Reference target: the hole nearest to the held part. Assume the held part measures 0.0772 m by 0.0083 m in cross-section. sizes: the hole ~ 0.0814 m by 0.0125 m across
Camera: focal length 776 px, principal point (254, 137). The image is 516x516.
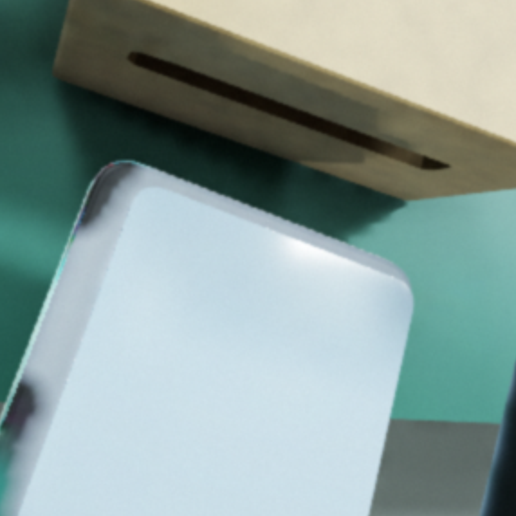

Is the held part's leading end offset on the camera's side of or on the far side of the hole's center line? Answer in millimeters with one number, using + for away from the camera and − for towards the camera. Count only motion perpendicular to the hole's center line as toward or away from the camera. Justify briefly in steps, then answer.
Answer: Leading end at (266, 214), hole at (293, 115)
Gap along the axis ≈ 25.0 mm
Pushed straight in, it lands at (295, 111)
Its miss has a component of 4.6 px towards the camera
Scale that way ≈ 1.12 px/mm
Offset = 4.6 / 1.12 = 4.1 mm
Final answer: -4.1
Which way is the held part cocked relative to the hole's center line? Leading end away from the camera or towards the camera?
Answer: away
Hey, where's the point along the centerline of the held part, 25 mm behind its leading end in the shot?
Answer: (233, 323)
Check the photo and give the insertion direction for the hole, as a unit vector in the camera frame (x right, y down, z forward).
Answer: [0.27, -0.94, 0.22]
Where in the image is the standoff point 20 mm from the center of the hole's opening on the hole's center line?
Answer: (270, 195)
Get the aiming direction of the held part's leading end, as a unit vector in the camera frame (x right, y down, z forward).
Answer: [0.28, -0.89, 0.35]
